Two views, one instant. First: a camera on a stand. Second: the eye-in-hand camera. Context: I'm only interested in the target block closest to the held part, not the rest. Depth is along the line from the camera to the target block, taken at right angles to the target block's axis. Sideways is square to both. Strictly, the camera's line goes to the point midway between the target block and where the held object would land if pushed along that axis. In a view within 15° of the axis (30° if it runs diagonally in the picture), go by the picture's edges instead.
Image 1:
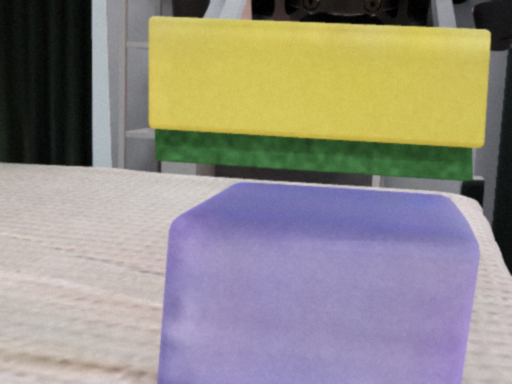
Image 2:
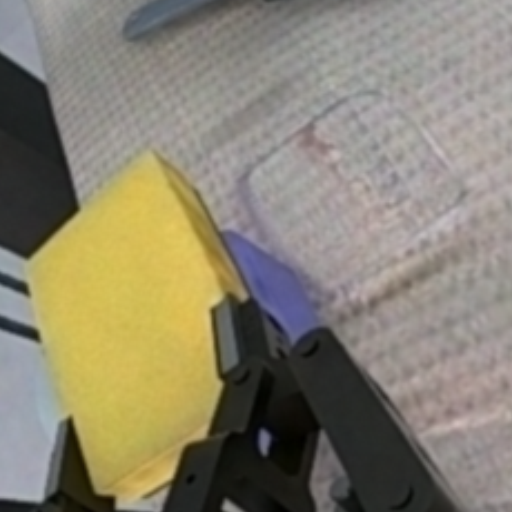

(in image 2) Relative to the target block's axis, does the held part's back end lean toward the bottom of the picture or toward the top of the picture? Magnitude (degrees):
up, 0.3°
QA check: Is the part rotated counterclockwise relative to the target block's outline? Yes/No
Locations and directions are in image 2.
Yes
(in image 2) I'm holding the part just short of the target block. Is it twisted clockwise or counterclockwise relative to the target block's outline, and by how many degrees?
Counterclockwise, 2.7 degrees.
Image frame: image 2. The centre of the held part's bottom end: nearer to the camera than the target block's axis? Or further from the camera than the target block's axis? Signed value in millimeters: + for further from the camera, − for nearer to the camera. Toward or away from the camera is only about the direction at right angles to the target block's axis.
-6.1
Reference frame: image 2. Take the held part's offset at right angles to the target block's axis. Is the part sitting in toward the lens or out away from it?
in
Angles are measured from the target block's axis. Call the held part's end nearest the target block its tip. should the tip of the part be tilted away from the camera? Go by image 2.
yes
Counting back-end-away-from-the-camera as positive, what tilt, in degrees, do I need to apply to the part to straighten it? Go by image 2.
-1.5 degrees
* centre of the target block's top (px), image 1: [333, 203]
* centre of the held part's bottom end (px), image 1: [323, 145]
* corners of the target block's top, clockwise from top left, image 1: [170, 216], [236, 178], [456, 193], [478, 240]
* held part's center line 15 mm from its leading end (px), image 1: [326, 89]
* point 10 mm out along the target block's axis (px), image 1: [335, 165]
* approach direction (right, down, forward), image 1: [-0.04, 0.99, 0.16]
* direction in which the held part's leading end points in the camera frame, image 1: [-0.05, 0.98, 0.18]
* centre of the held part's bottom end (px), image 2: [171, 335]
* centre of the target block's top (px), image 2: [183, 341]
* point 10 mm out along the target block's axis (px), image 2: [167, 334]
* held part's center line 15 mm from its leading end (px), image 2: [145, 323]
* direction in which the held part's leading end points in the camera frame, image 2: [0.58, 0.24, 0.78]
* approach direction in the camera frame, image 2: [0.56, 0.23, 0.79]
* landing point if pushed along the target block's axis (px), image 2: [195, 345]
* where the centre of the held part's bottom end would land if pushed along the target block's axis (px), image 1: [320, 199]
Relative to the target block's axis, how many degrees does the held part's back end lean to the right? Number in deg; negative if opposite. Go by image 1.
0.6
